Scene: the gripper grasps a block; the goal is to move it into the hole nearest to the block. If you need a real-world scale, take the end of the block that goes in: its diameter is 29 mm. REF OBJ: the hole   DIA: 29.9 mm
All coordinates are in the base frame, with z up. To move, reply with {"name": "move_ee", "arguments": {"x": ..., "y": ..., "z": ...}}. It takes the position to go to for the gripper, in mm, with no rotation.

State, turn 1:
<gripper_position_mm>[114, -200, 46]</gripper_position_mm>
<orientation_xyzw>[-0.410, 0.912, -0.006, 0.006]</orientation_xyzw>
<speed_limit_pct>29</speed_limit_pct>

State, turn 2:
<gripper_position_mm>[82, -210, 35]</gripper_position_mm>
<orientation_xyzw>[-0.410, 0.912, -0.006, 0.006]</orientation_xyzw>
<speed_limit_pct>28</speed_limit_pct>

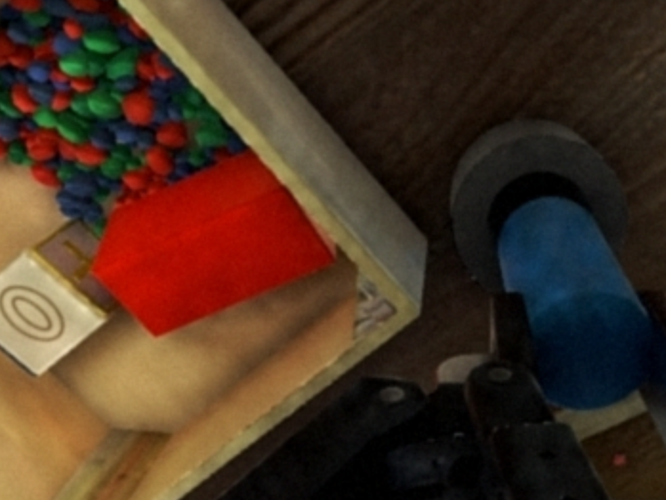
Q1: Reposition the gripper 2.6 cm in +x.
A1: {"name": "move_ee", "arguments": {"x": 108, "y": -210, "z": 35}}
